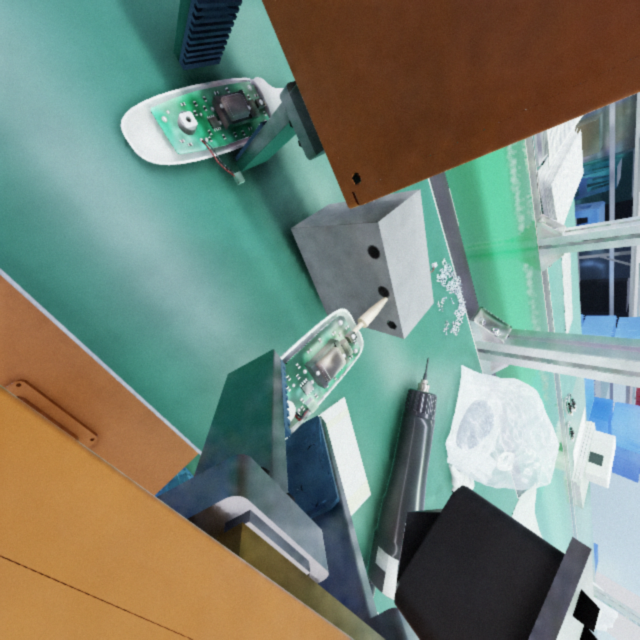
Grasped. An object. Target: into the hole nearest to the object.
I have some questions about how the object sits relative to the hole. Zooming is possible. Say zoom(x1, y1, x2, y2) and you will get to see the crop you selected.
zoom(340, 240, 440, 340)
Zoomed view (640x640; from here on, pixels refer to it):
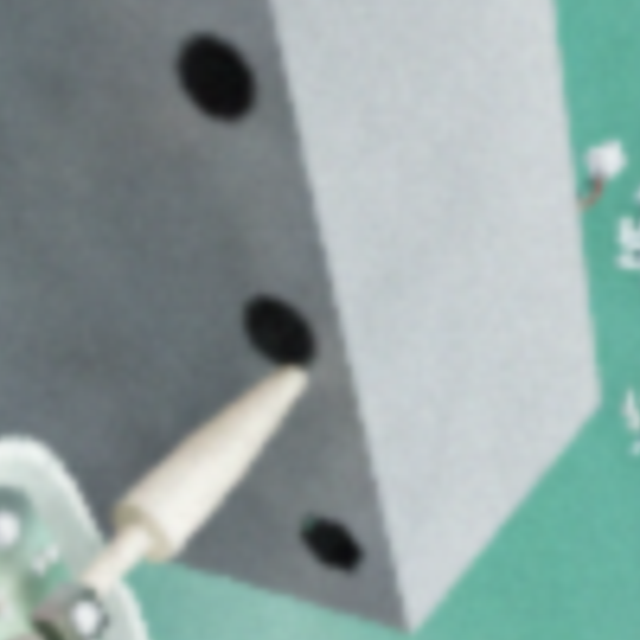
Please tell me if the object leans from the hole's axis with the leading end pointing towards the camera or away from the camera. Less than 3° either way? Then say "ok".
ok
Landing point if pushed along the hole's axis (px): (300, 367)
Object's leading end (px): (292, 376)
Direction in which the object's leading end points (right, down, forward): [0.66, -0.61, 0.44]
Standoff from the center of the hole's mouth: 1.5 mm
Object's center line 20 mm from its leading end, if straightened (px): (170, 503)
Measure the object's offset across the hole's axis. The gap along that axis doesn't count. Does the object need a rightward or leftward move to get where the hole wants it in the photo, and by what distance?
Leftward, 3.7 mm
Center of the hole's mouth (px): (279, 333)
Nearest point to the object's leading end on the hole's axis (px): (270, 342)
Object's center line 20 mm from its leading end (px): (171, 502)
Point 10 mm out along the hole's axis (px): (219, 394)
